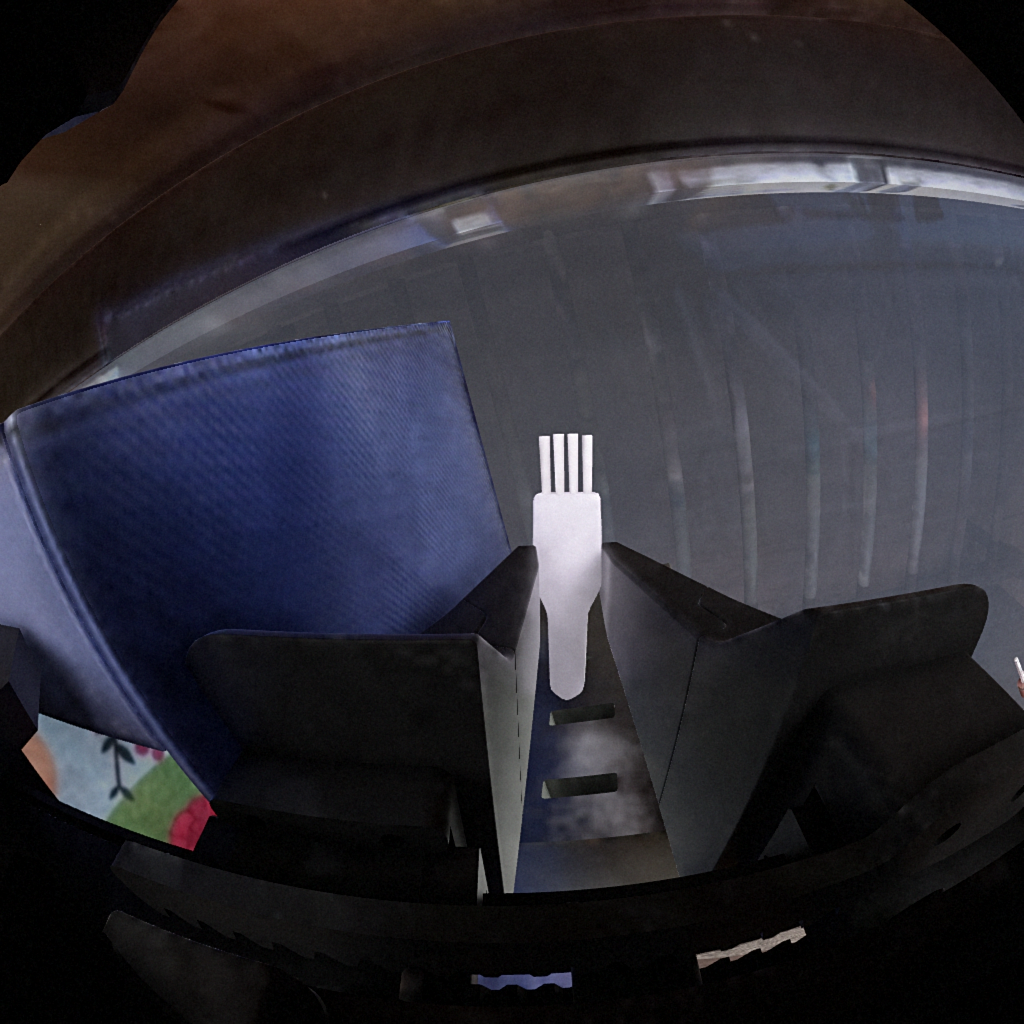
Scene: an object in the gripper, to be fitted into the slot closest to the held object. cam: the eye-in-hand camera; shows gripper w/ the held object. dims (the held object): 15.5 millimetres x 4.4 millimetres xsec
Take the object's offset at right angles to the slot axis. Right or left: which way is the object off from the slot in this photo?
It's off to the left.

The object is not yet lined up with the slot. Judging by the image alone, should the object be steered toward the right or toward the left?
Toward the right

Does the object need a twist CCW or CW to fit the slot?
It needs a 2° twist CCW.

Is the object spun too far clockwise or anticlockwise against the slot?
clockwise

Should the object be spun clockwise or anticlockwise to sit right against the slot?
anticlockwise

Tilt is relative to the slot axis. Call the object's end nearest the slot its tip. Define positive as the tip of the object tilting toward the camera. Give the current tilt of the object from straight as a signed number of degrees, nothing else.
11

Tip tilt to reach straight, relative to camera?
11° away from the camera.

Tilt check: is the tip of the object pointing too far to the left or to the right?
left

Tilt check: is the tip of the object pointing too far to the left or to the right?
left

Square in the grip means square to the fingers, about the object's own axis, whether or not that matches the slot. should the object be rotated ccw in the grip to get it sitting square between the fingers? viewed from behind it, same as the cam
yes

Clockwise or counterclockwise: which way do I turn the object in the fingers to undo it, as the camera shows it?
counterclockwise
